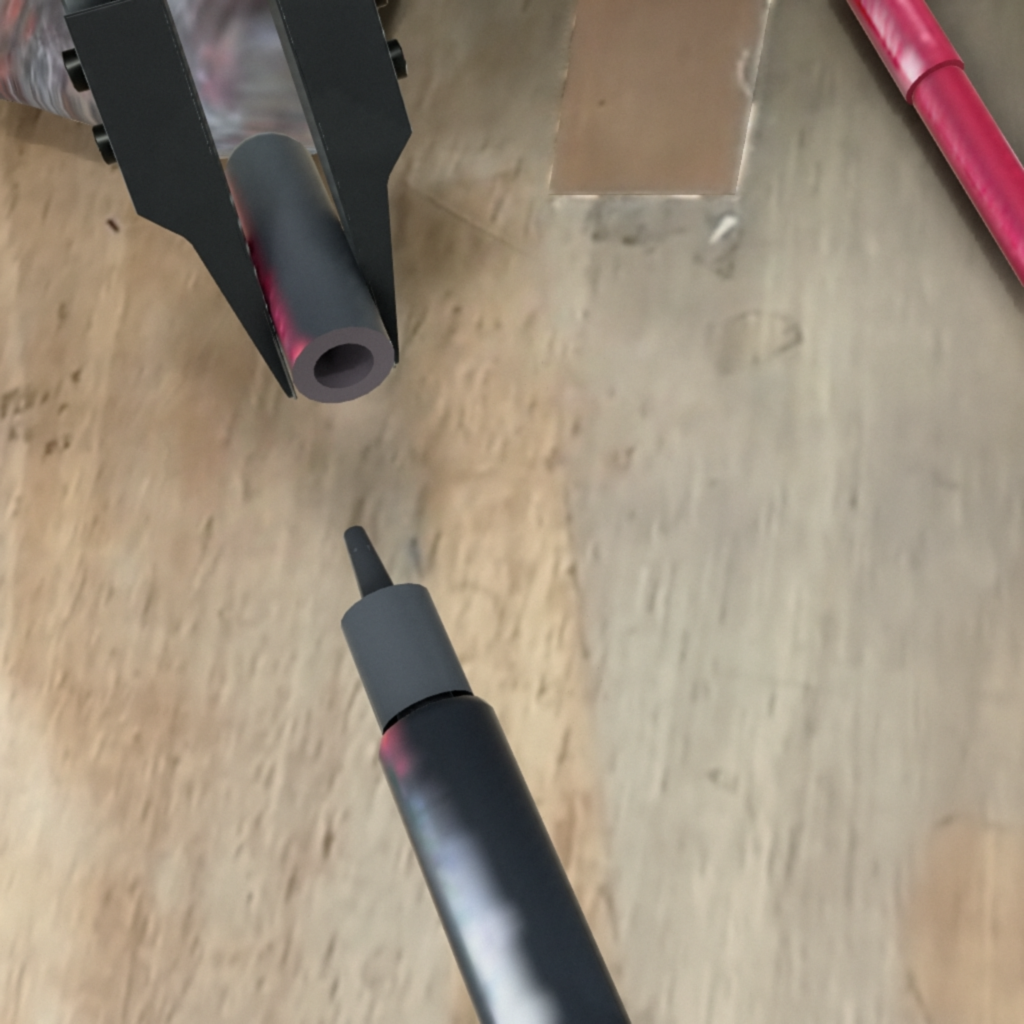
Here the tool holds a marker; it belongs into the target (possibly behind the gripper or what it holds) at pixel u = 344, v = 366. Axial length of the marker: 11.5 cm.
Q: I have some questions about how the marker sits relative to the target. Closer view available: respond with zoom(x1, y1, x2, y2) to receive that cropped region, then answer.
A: zoom(90, 230, 580, 720)
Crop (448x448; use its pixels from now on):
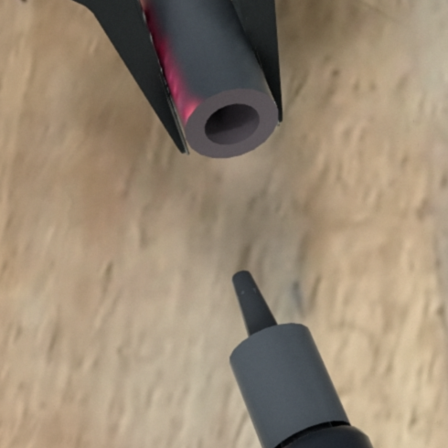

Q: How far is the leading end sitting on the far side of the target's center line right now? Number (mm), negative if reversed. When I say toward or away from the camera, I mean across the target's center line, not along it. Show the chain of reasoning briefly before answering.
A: Leading end at [240, 275], target at [232, 124]
Gap along the axis ≈ 29.7 mm
Pushed straight in, it lands at [188, 127]
Its miss has a component of 11.3 px towards the camera
Scale that way ≈ 4.37 px/mm
Offset = 11.3 / 4.37 = 2.6 mm
=> -2.6

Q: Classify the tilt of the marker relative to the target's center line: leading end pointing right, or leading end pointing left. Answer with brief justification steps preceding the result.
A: Leading end at [240, 275]
20 mm back along its center line: [290, 395]
If it were straight, that would be at [282, 393]
The difference has a component of 6.5 px right
At about 7.68 px/mm, that's 6.5 / 7.68 = 0.8 mm
Its back end leans asin(0.8 / 20) = 2° that way, so its leading end points left
=> left

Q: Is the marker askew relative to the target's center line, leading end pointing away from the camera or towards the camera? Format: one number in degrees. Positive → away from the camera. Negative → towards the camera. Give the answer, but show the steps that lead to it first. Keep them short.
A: Leading end at [240, 275]
20 mm back along its center line: [290, 395]
If it were straight, that would be at [282, 393]
The difference has a component of 4.9 px away from the camera
At about 3.55 px/mm, that's 4.9 / 3.55 = 1.4 mm
Its back end leans asin(1.4 / 20) = 4° that way, so its leading end points towards the camera
=> -4

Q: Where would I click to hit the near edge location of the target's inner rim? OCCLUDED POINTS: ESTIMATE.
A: [225, 105]

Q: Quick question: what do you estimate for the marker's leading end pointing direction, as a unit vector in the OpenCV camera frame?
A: [-0.39, -0.79, 0.47]

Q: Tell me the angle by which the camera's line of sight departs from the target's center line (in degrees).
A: 47°
